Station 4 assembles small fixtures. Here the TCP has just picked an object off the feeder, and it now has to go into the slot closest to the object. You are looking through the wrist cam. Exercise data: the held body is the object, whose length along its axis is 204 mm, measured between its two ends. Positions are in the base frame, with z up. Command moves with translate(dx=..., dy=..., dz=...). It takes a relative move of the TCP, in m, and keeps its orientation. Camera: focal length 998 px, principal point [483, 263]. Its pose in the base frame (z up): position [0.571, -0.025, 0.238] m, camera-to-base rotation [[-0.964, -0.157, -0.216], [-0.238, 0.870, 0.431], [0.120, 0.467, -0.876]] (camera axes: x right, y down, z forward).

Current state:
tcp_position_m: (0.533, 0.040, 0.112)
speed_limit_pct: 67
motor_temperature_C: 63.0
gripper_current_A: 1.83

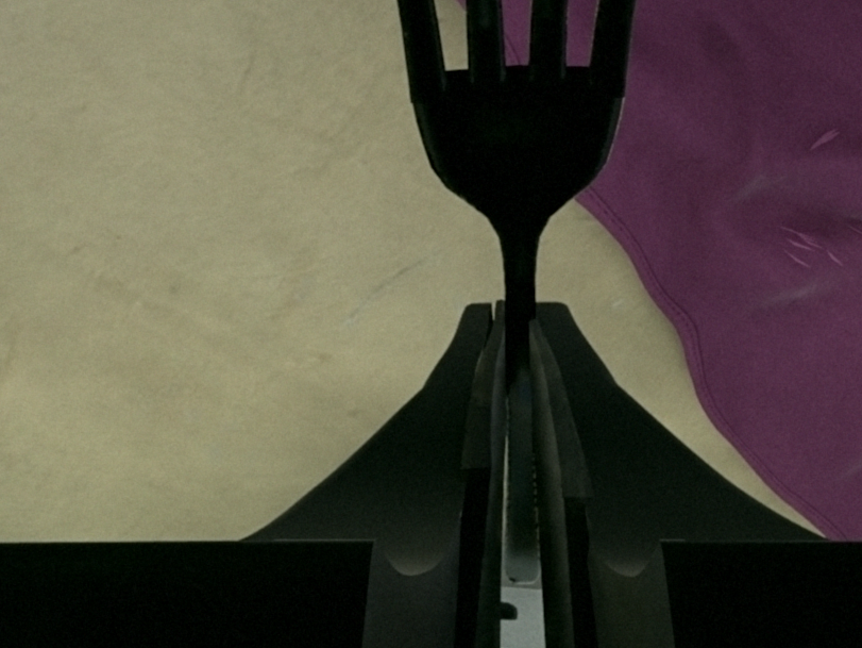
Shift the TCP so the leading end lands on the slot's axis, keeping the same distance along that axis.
translate(dx=0.003, dy=0.002, dz=0.003)
